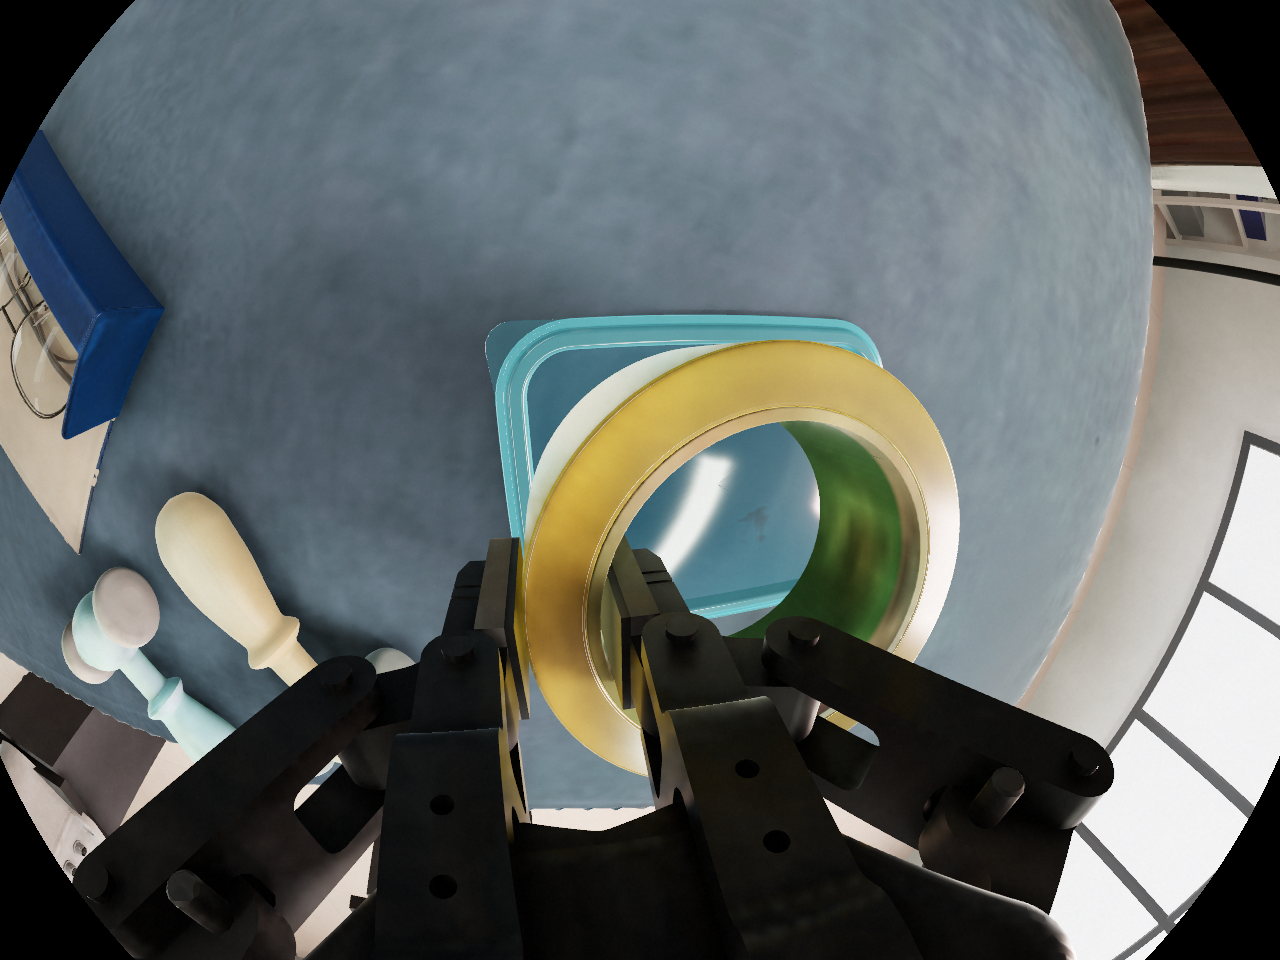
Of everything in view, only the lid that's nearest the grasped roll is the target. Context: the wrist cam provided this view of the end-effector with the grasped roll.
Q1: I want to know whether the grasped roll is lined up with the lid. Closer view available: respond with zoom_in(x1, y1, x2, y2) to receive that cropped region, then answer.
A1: zoom_in(200, 100, 980, 880)
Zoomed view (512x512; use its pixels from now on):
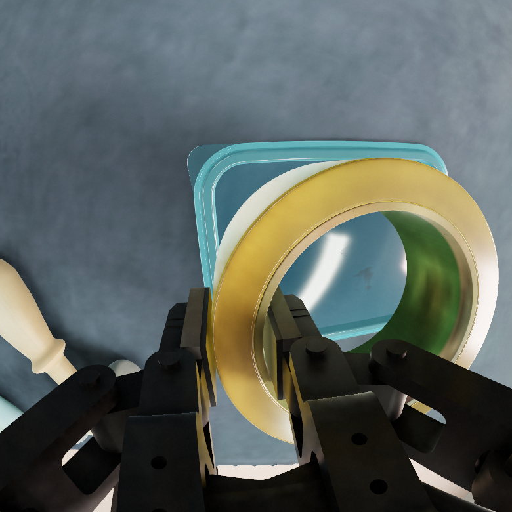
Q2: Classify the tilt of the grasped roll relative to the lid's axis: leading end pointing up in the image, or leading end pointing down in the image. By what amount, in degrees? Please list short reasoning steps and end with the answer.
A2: Leading end at (333, 283)
30 mm back along its center line: (361, 309)
If it were straight, that would be at (361, 316)
The difference has a component of 6.5 px up in the image
At about 2.35 px/mm, that's 6.5 / 2.35 = 2.8 mm
Its tail end leans asin(2.8 / 30) = 5° that way, so its leading end points down in the image
Answer: down, 5°
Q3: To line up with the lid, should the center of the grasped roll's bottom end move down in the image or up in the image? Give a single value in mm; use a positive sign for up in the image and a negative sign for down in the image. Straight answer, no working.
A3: +3.9
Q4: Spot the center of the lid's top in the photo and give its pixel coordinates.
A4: (341, 253)
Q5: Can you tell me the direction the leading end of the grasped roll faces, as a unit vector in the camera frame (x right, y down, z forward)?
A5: [-0.20, -0.23, 0.95]
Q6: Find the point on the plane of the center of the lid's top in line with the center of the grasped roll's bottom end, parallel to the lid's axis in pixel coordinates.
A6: (317, 262)
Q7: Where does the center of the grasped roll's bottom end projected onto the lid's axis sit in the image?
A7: (361, 272)
